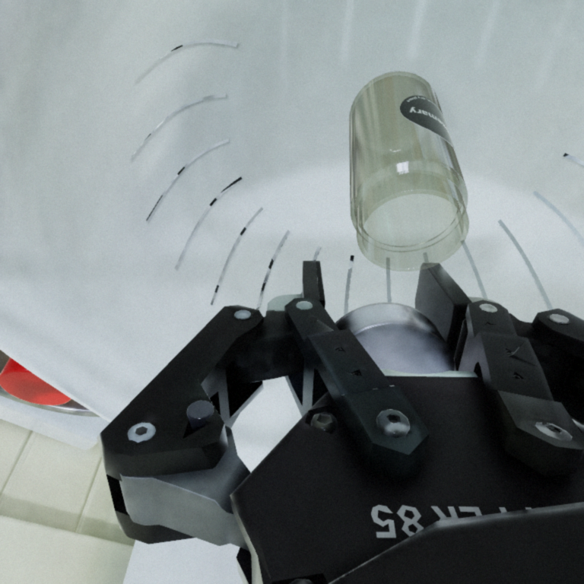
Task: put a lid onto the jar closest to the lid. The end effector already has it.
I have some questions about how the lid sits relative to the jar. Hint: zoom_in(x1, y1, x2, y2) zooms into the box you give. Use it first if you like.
zoom_in(230, 140, 570, 480)
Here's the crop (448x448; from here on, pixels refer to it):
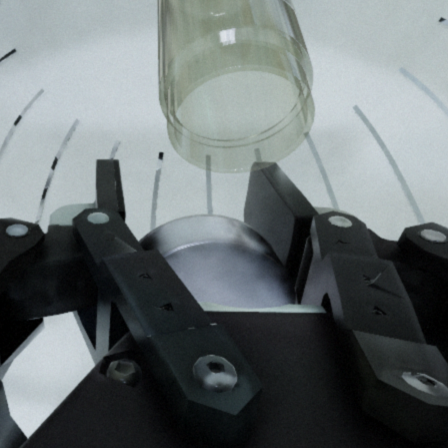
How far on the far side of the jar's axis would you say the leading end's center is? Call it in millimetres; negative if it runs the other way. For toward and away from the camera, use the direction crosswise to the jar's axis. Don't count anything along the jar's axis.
26.3
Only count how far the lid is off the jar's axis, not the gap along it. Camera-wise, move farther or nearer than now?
Nearer
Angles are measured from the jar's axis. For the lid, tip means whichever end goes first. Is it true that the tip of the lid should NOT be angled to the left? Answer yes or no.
yes
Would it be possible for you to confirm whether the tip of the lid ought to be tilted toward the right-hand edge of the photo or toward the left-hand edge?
It ought to be tilted toward the right-hand edge.
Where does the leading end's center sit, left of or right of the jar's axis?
left
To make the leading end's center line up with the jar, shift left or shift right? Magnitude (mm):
right, 15.2 mm
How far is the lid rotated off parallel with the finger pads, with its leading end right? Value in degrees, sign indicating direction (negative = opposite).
-1
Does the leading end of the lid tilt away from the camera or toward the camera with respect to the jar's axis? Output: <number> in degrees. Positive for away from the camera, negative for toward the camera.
24
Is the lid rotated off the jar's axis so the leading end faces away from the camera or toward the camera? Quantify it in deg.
away, 24 degrees
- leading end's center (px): (197, 286)
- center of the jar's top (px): (239, 125)
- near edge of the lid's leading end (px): (180, 216)
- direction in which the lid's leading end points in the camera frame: [-0.01, -0.41, 0.91]
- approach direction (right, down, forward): [0.09, -0.76, 0.64]
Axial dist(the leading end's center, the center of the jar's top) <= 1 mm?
no
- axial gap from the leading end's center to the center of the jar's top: 33.6 mm
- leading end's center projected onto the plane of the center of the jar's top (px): (191, 194)
